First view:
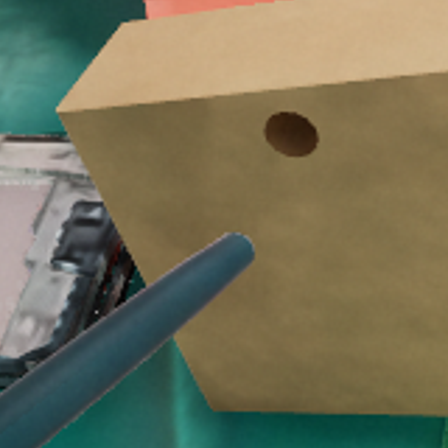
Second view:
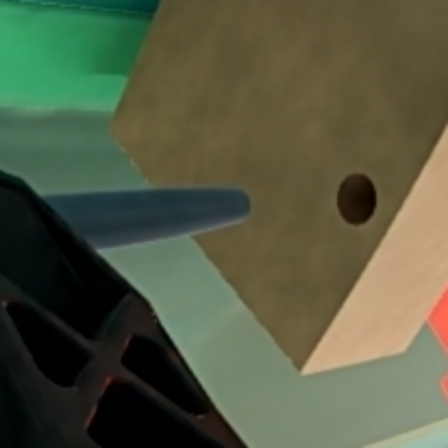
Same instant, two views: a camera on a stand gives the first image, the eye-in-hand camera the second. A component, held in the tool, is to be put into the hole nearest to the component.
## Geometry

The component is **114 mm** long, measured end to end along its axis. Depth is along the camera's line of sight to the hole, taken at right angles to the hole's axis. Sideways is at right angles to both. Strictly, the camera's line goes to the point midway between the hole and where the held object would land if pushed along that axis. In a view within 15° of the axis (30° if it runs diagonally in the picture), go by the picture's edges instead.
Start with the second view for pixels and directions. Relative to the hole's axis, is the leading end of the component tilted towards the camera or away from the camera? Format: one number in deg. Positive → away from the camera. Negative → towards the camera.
20
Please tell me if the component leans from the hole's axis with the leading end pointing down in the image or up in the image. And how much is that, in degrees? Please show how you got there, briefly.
Leading end at [238, 204]
30 mm back along its center line: [112, 219]
If it were straight, that would be at [54, 207]
The difference has a component of 11.9 px down in the image
At about 8.32 px/mm, that's 11.9 / 8.32 = 1.4 mm
Its back end leans asin(1.4 / 30) = 3° that way, so its leading end points up in the image
Answer: Up, 3 deg
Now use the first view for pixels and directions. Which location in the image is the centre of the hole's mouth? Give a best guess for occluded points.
[291, 135]
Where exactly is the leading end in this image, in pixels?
[242, 246]
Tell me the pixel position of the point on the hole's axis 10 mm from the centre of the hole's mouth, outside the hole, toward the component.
[272, 175]
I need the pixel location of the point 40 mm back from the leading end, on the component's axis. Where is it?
[28, 414]
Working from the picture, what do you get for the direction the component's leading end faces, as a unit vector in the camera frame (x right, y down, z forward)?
[0.47, -0.40, 0.79]
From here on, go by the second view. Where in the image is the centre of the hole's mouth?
[356, 199]
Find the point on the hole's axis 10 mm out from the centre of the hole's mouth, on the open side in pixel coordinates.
[313, 201]
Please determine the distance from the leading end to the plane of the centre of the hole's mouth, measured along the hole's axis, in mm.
25.0 mm
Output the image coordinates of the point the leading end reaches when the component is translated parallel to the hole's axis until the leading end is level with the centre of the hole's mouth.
[355, 199]
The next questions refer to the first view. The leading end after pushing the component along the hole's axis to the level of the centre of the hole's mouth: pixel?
[292, 135]
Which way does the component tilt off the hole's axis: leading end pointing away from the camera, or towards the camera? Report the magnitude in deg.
Away, 8 deg
